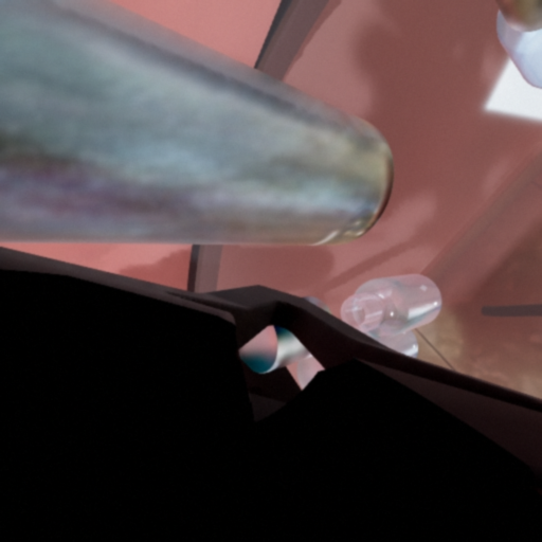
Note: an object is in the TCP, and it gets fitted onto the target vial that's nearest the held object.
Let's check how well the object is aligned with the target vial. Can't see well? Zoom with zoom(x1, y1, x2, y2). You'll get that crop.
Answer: zoom(210, 210, 450, 450)
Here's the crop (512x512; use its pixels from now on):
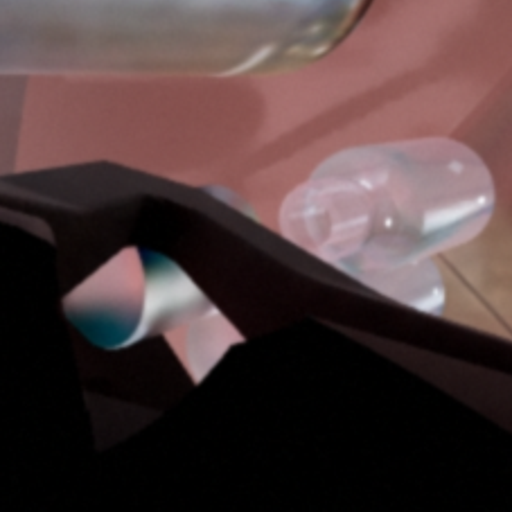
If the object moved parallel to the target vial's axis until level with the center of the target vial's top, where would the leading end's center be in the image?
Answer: [333, 217]
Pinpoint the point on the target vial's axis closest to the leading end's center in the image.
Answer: [191, 251]
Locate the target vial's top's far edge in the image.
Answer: [279, 230]
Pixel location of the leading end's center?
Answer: [217, 246]
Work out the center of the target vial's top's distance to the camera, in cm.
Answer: 12.9 cm
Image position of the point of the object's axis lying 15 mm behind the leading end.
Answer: [137, 266]
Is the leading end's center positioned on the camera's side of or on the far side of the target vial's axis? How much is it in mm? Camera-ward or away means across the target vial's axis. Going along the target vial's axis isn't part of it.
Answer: 5 mm to the camera's side
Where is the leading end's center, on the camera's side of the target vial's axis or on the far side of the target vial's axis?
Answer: camera's side
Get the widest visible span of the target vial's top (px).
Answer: 75
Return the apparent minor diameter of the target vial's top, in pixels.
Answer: 61
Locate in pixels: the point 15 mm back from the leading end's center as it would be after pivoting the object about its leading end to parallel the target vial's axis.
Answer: [138, 265]
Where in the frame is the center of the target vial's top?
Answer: [309, 223]
